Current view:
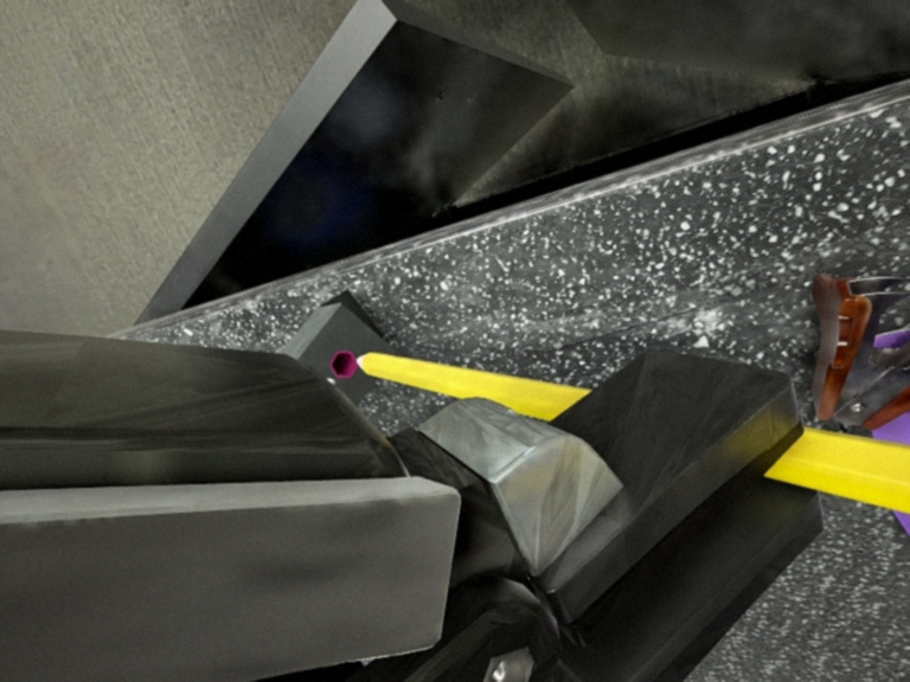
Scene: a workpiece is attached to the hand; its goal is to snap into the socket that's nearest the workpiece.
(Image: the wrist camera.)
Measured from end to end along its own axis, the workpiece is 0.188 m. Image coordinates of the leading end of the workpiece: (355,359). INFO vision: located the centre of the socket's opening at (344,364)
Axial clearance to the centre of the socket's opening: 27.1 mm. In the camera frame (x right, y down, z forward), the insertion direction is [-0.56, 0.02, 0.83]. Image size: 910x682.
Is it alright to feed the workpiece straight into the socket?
Not yet. Tilt the workpiece's tail end 4 deg up in the image and 2 deg toward the camera, pivoting on its leading end. Shift the workpiece 1.8 mm down in the image and 6.9 mm away from the camera. Then guide it straight in.
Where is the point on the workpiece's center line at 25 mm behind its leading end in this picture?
(392,367)
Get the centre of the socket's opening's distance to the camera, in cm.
19.4 cm
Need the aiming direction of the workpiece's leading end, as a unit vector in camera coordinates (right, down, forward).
[-0.58, -0.06, 0.81]
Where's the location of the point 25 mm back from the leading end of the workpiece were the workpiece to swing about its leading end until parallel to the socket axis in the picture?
(389,361)
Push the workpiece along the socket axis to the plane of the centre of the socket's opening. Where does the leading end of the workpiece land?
(326,358)
